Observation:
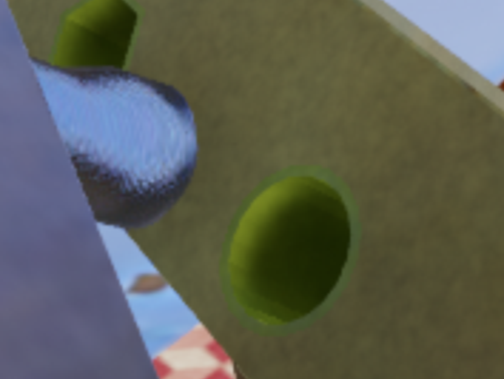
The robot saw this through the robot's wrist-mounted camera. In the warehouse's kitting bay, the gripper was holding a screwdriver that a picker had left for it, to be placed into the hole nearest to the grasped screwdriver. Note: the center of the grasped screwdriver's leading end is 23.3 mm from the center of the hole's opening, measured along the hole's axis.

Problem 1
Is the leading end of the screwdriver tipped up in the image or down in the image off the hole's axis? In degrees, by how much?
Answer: Up, 7°
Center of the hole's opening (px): (287, 248)
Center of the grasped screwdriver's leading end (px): (161, 160)
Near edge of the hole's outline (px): (341, 274)
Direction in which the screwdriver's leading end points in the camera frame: [0.74, 0.23, 0.63]
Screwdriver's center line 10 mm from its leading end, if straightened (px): (95, 128)
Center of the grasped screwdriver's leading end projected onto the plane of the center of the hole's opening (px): (298, 225)
